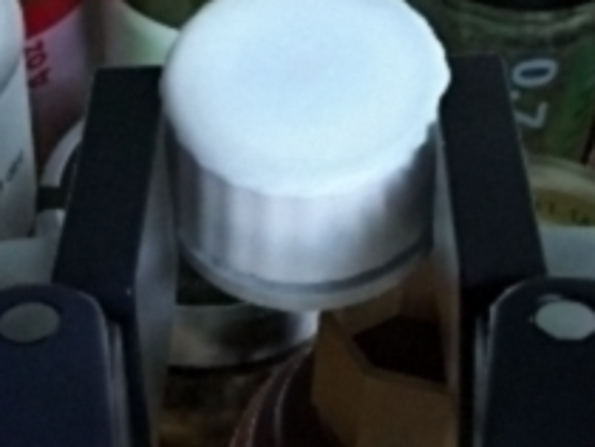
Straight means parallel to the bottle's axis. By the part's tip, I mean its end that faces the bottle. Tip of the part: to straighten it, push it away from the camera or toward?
Toward

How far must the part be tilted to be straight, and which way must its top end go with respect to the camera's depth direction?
7 degrees, top end away from the camera

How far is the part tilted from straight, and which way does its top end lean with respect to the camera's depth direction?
7 degrees, top end toward the camera

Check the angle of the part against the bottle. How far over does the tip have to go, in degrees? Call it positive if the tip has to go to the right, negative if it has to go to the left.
-3°

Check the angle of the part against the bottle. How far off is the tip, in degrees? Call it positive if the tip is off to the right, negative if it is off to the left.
+3°

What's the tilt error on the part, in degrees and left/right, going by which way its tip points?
3° right

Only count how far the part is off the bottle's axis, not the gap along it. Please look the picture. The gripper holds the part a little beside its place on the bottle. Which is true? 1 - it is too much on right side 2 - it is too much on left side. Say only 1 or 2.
2
